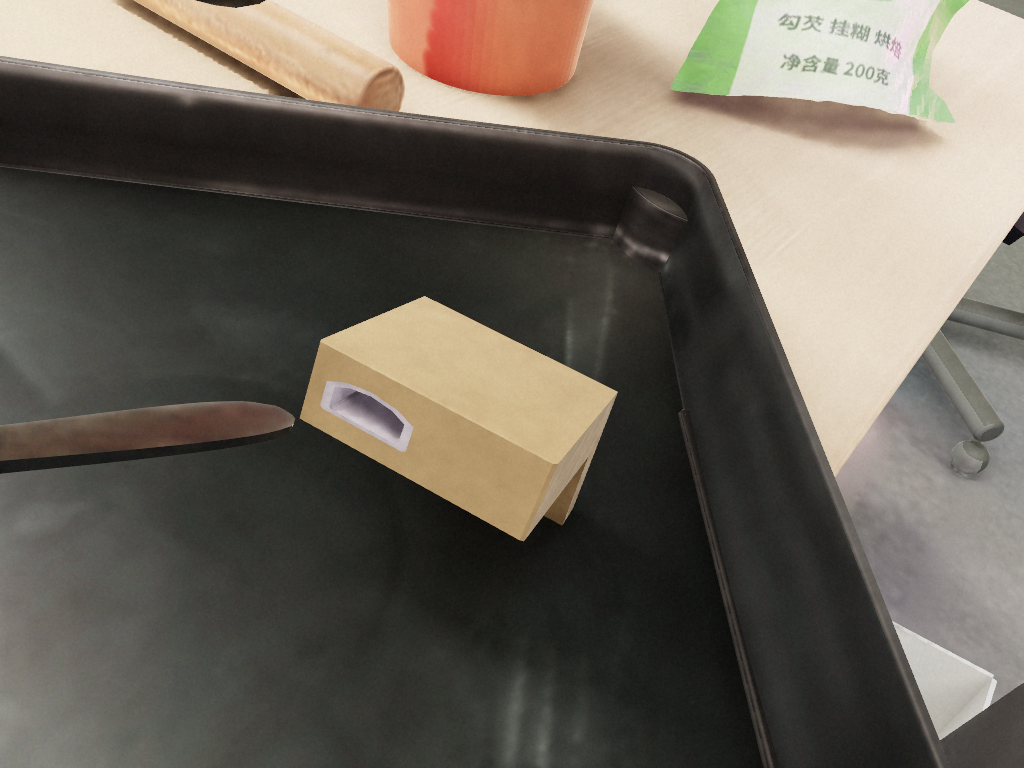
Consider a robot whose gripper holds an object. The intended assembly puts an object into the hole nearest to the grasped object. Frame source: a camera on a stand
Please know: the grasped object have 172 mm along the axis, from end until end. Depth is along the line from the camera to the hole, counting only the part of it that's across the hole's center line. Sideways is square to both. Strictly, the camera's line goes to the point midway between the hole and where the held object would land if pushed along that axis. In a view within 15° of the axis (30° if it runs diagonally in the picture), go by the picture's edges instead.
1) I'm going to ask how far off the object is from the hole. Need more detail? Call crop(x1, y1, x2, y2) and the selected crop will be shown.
crop(100, 270, 480, 650)
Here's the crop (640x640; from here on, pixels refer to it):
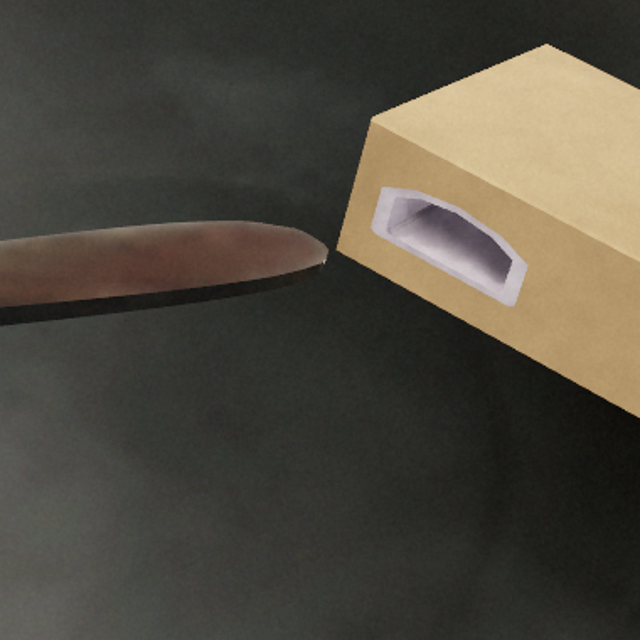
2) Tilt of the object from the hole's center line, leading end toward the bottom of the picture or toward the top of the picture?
Down
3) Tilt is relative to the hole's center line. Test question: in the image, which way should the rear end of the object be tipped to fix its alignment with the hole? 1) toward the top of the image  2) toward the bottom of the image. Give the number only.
2
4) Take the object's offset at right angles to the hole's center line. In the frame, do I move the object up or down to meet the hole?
down
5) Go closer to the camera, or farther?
Closer.
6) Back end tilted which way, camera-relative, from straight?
Toward the camera.
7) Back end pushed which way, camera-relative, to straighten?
Away from the camera.
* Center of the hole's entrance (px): (450, 238)
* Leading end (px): (306, 243)
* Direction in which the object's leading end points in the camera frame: [0.24, -0.02, 0.97]
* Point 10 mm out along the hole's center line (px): (397, 270)
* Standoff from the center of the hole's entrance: 10.4 mm
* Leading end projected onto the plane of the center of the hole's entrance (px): (365, 212)
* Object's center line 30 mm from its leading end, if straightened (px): (83, 360)
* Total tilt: 17.7°
